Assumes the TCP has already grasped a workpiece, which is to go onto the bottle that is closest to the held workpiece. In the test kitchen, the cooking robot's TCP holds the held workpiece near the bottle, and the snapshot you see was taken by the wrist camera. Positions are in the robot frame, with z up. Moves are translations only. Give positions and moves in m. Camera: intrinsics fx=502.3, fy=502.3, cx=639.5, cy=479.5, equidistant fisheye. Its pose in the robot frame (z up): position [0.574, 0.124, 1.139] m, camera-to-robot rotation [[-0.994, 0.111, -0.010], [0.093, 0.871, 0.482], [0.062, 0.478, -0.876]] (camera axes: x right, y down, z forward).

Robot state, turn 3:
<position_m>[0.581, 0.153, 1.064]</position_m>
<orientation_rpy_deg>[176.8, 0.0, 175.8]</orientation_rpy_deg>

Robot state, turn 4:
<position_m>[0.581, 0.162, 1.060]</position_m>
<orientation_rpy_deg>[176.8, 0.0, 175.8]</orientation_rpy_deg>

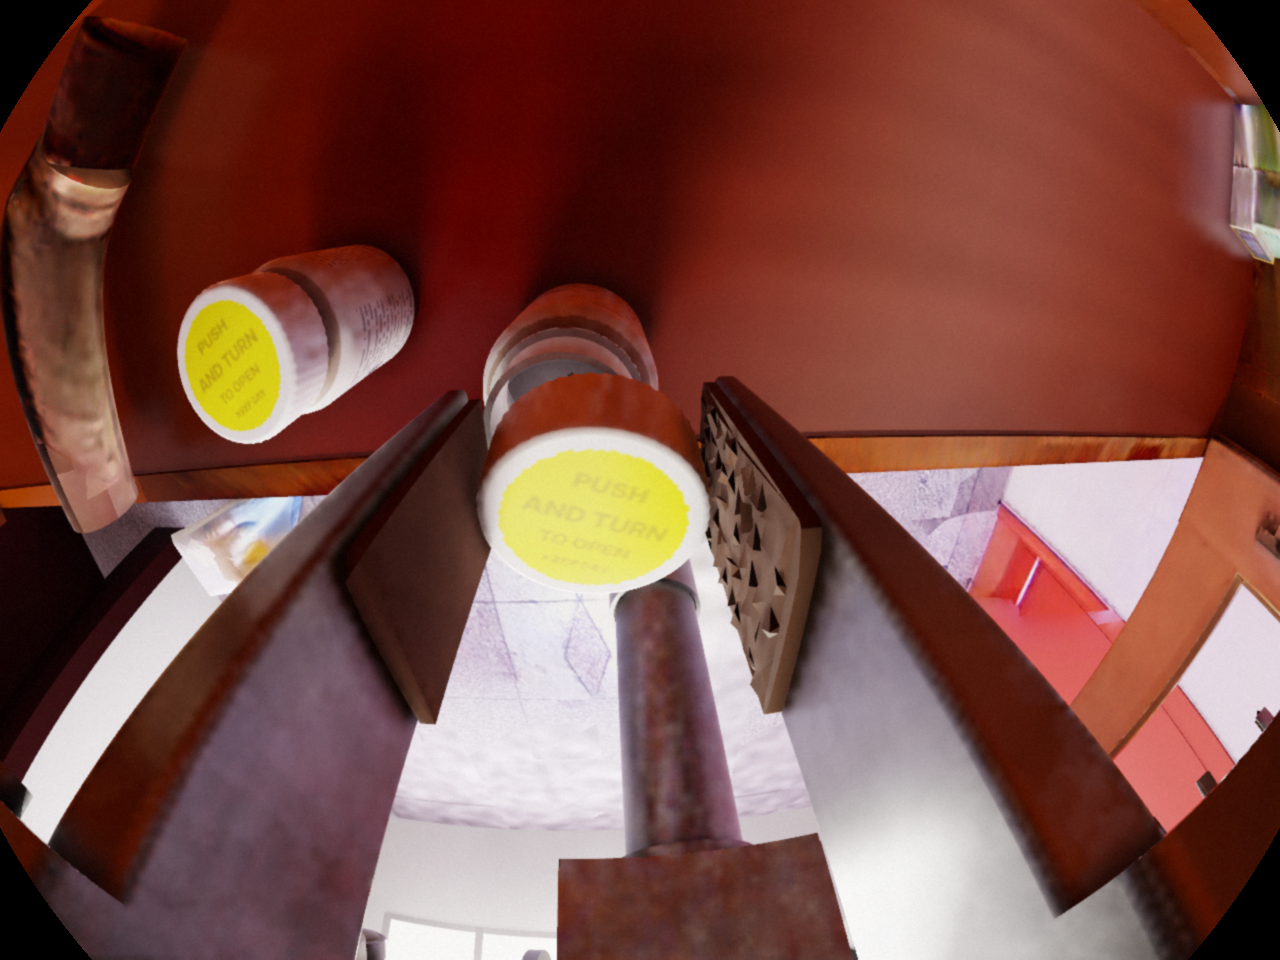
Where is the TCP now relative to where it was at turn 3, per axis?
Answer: [0.000, 0.009, -0.004]
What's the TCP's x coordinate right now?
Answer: 0.581 m
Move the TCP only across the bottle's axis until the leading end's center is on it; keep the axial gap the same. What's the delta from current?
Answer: [0.006, -0.004, 0.000]
